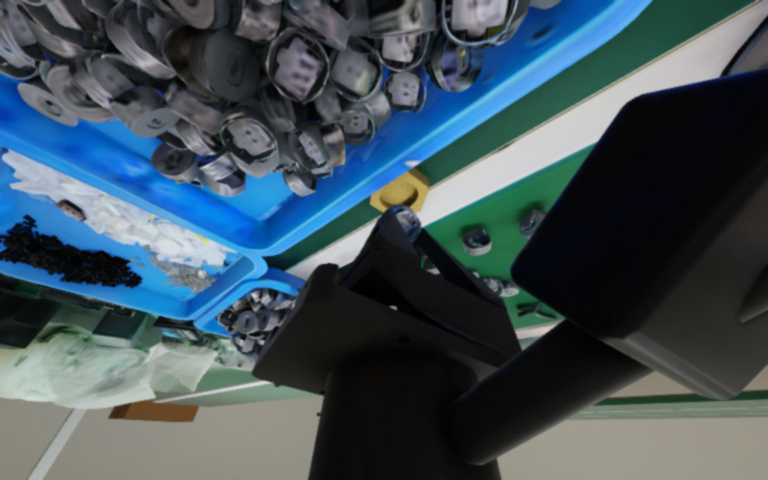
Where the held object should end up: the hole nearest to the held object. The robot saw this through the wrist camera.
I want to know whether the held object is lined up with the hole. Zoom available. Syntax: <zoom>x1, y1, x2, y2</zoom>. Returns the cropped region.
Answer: <zoom>330, 140, 460, 270</zoom>
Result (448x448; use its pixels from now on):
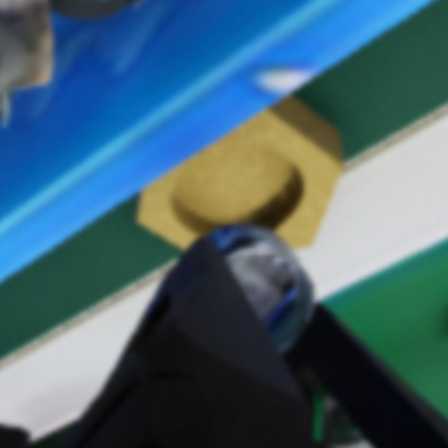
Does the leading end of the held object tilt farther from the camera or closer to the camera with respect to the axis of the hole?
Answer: farther
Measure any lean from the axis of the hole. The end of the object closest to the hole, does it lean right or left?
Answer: It leans left.
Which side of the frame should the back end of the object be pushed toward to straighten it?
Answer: Left
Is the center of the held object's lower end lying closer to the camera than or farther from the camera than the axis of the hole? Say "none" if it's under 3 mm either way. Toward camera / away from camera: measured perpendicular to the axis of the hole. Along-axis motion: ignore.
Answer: closer
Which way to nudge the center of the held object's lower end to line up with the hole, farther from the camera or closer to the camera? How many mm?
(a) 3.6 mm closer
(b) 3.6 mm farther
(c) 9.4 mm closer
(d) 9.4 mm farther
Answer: d
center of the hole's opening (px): [236, 196]
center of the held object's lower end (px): [235, 286]
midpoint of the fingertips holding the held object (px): [245, 293]
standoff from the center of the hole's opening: 38.3 mm
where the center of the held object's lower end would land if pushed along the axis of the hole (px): [232, 166]
